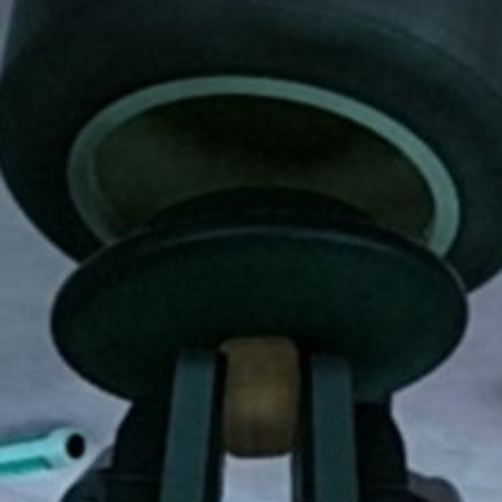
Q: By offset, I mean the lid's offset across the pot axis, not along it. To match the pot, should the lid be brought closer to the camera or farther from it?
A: Closer

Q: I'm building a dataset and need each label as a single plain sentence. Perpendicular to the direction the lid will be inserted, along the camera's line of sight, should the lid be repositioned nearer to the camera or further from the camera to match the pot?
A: It should be repositioned nearer to the camera.

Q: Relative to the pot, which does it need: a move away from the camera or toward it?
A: toward

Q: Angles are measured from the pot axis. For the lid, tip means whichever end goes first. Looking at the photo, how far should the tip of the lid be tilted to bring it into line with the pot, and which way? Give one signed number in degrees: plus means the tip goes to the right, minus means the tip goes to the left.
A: 9°

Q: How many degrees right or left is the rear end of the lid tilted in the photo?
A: 9° right.

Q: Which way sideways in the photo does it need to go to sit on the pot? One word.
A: left
